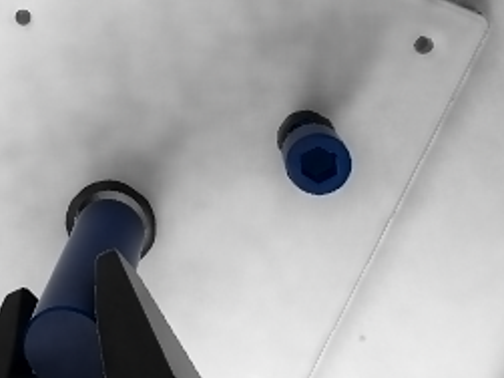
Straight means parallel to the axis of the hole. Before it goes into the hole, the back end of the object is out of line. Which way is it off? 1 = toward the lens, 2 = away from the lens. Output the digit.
2

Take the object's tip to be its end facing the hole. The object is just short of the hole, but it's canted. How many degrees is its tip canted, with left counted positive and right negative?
-2°

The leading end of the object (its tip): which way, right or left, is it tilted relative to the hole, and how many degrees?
Right, 2°
